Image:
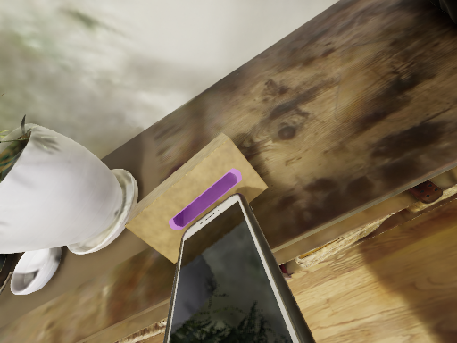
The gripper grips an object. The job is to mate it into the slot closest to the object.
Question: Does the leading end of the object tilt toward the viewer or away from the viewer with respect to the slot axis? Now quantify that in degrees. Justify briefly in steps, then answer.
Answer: If it were straight, the object would be seen about 31° from end-on
It's seen about 30° from end-on
Its back end leans 31 - 30 = 1° toward the viewer, so its leading end points away from the viewer
Answer: 1° away
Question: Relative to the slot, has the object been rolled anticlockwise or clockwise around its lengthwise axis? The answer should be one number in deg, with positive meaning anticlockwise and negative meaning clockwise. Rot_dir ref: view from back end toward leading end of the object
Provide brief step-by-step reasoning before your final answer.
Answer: Across its leading end, its midline runs from (189, 230) to (235, 195)
Matched to the slot, that would run from (190, 230) to (235, 195)
So it's rolled about 1° clockwise
Answer: -1
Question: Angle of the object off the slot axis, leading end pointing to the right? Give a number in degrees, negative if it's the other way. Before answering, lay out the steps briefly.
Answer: Leading end at (212, 213)
50 mm back along its center line: (215, 248)
If it were straight, that would be at (221, 248)
The difference has a component of 5.5 px to the left
At about 1.42 px/mm, that's 5.5 / 1.42 = 3.9 mm
Its back end leans asin(3.9 / 50) = 4° that way, so its leading end points to the right
Answer: 4
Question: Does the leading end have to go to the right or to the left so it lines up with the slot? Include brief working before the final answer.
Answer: Leading end at (212, 213), slot at (205, 200)
Gap along the axis ≈ 13.0 mm
Pushed straight in, it lands at (211, 206)
Its miss has a component of 4.1 px to the right
Scale that way ≈ 1.0 px/mm
Offset = 4.1 / 1.0 = 4.1 mm
Answer: left
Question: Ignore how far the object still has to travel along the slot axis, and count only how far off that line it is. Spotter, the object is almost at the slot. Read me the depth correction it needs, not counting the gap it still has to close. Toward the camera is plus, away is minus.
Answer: +8.5 mm
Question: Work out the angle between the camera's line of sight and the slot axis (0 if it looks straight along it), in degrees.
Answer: 27
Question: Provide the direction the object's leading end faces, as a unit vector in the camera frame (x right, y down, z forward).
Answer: [-0.12, -0.30, 0.94]
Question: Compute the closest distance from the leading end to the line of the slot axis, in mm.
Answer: 9.4
